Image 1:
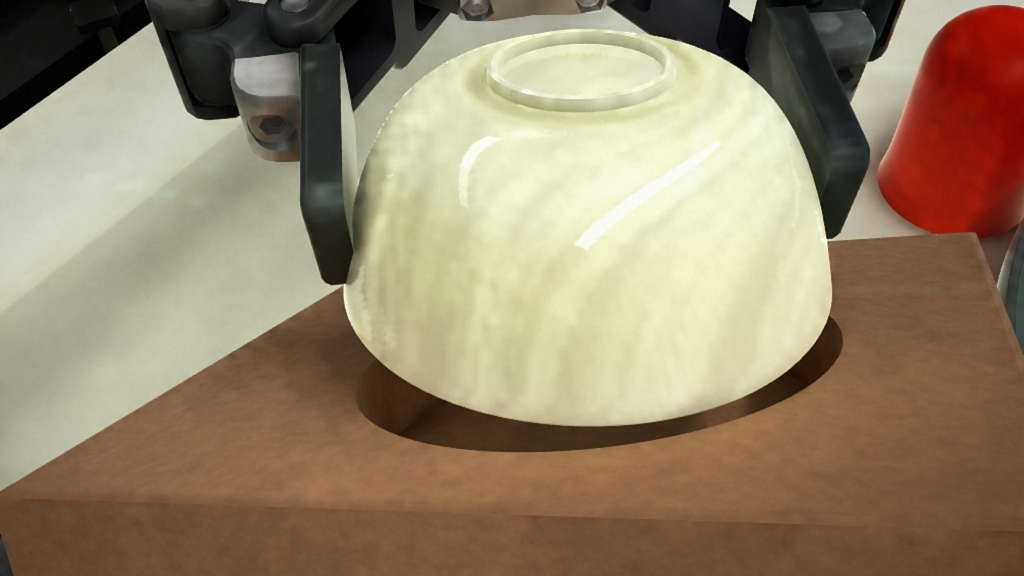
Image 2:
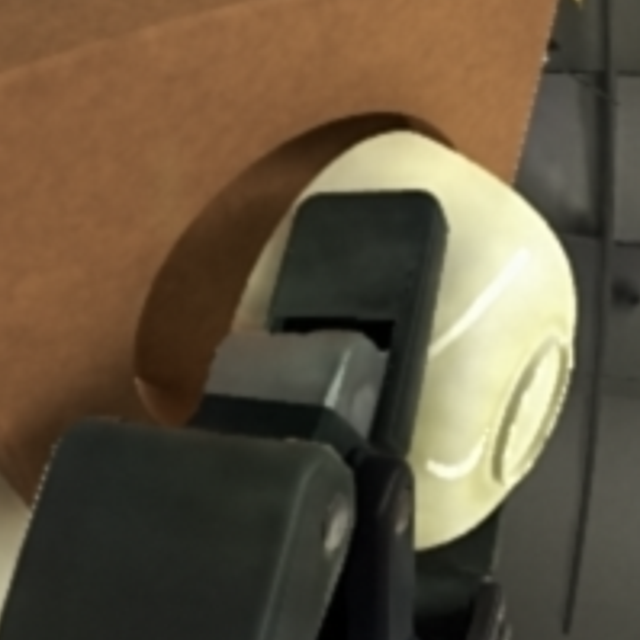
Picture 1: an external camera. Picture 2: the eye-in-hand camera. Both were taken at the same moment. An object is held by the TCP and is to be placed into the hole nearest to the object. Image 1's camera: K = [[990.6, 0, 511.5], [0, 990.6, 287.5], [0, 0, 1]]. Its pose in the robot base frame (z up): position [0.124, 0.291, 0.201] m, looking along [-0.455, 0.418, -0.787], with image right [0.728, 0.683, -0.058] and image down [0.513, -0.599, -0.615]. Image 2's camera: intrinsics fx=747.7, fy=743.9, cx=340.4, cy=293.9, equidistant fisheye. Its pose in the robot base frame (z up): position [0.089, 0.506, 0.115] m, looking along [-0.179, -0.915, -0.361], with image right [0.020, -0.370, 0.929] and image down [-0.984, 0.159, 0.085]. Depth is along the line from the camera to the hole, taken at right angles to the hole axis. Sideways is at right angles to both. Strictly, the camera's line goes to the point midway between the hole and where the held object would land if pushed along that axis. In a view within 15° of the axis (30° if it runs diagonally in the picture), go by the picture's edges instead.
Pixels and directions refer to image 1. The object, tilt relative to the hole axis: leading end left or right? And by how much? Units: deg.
5.8 degrees left
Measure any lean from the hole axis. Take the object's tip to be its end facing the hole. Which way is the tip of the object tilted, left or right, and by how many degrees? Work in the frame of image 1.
Left, 5.8 degrees
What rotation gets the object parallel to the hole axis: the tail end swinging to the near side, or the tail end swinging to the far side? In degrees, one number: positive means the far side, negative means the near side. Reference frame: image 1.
19.4
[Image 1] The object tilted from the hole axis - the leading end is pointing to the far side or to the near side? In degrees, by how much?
19.4 degrees to the far side
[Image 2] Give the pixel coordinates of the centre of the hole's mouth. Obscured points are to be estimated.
(318, 296)
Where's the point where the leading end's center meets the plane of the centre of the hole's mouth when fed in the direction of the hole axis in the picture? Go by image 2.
(319, 294)
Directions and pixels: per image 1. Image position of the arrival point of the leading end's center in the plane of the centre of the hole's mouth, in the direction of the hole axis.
(593, 350)
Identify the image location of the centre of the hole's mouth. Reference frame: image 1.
(591, 350)
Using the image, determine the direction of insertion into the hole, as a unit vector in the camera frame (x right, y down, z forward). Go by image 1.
[0.15, 0.96, 0.25]
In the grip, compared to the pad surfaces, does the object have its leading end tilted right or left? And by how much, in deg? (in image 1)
0.3 degrees right
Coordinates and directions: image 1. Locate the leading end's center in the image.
(582, 270)
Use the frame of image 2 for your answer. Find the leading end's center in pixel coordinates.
(362, 339)
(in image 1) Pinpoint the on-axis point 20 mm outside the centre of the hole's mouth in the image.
(576, 240)
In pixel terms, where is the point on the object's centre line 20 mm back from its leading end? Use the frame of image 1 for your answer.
(581, 167)
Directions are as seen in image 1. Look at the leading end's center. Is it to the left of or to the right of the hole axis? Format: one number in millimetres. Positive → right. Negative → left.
0.4
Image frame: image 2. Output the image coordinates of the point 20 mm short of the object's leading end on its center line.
(451, 376)
